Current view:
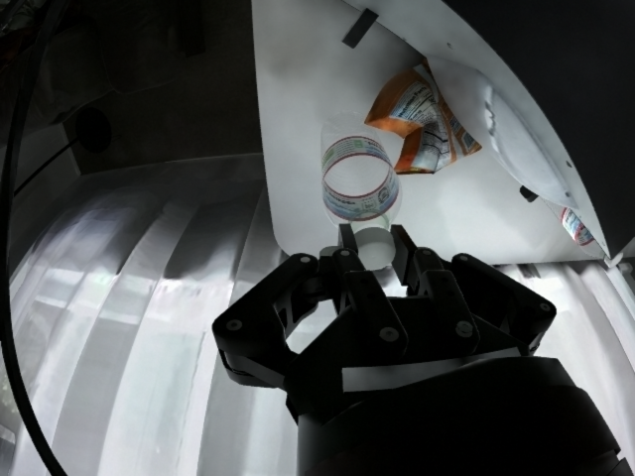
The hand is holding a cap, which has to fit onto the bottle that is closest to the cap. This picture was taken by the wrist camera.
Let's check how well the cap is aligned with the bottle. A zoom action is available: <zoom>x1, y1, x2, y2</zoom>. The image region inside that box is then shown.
<zoom>320, 180, 420, 280</zoom>
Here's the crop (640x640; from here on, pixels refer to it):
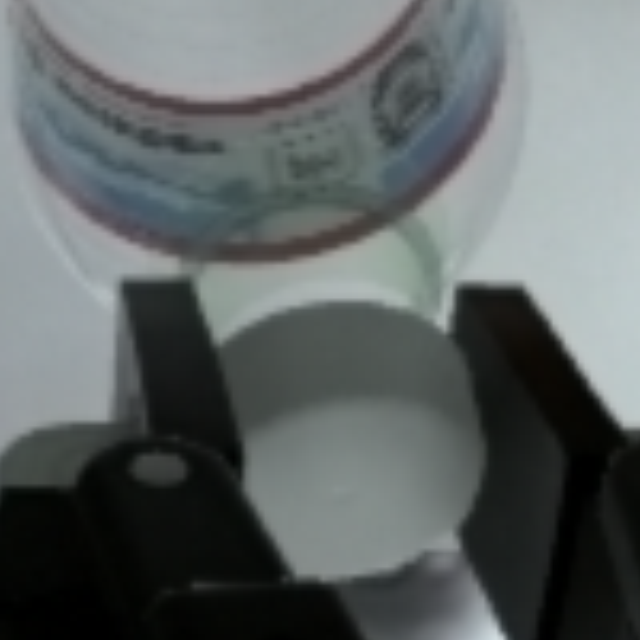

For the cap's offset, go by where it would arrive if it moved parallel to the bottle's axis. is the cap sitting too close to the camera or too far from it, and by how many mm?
too close to the camera, 2 mm

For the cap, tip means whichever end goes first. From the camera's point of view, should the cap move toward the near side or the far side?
Toward the far side.

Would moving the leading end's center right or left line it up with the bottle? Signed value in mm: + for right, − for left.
0

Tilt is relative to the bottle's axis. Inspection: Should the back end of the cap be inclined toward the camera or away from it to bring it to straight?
The back end should be inclined 5° toward the camera.

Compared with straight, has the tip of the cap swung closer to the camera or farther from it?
closer
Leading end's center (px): (326, 404)
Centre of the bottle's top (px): (309, 301)
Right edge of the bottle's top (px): (445, 275)
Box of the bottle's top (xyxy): [172, 190, 445, 401]
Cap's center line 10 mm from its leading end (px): (341, 486)
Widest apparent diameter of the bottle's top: 275 px
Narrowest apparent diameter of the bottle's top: 208 px
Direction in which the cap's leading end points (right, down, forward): [0.00, -0.73, 0.68]
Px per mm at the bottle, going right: 9.7
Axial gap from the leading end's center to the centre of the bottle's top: 18 mm
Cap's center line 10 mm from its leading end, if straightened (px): (340, 480)
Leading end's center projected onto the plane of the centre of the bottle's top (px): (304, 283)
